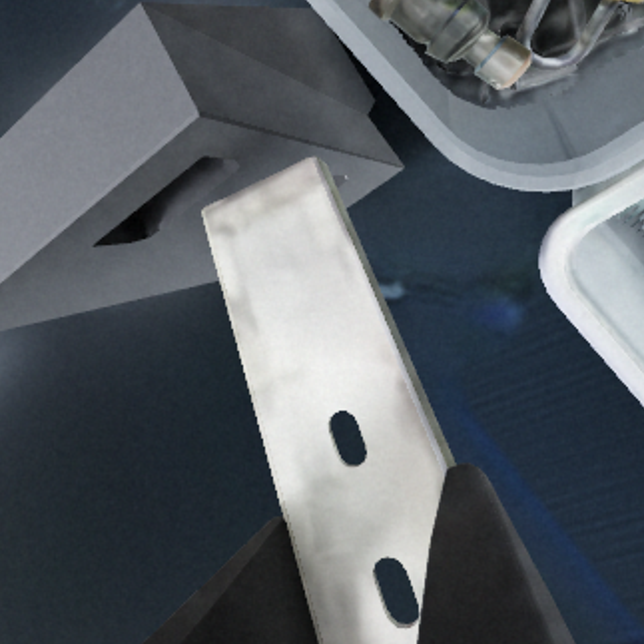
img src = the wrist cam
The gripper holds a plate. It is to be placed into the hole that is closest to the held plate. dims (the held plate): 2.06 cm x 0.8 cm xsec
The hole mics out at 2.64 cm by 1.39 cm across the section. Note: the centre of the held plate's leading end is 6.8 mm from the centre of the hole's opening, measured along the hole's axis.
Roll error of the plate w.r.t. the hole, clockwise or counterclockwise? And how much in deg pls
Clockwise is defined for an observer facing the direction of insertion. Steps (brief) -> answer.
Across its leading end, its midline runs from (210, 212) to (322, 159)
Matched to the hole, that would run from (215, 213) to (319, 157)
So it's rolled about 9° clockwise
Answer: Clockwise, 9°
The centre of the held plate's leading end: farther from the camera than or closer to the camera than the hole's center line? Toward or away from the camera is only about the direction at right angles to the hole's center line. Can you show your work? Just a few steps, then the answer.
Leading end at (265, 186), hole at (171, 203)
Gap along the axis ≈ 6.8 mm
Pushed straight in, it lands at (245, 151)
Its miss has a component of 10.8 px closer to the camera
Scale that way ≈ 2.02 px/mm
Offset = 10.8 / 2.02 = 5.3 mm
Answer: Closer
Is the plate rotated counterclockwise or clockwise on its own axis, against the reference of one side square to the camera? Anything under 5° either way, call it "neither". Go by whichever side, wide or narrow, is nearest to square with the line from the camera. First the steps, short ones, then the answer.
Across its leading end, its midline runs from (210, 212) to (322, 159)
Square to the camera, that would run from (204, 208) to (325, 165)
So it's rolled about 17° counterclockwise
Answer: Counterclockwise
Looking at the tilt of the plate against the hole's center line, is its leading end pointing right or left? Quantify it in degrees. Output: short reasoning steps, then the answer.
Leading end at (265, 186)
50 mm back along its center line: (415, 615)
If it were straight, that would be at (481, 570)
The difference has a component of 80.5 px left
At about 9.24 px/mm, that's 80.5 / 9.24 = 8.7 mm
Its back end leans asin(8.7 / 50) = 10° that way, so its leading end points right
Answer: Right, 10°
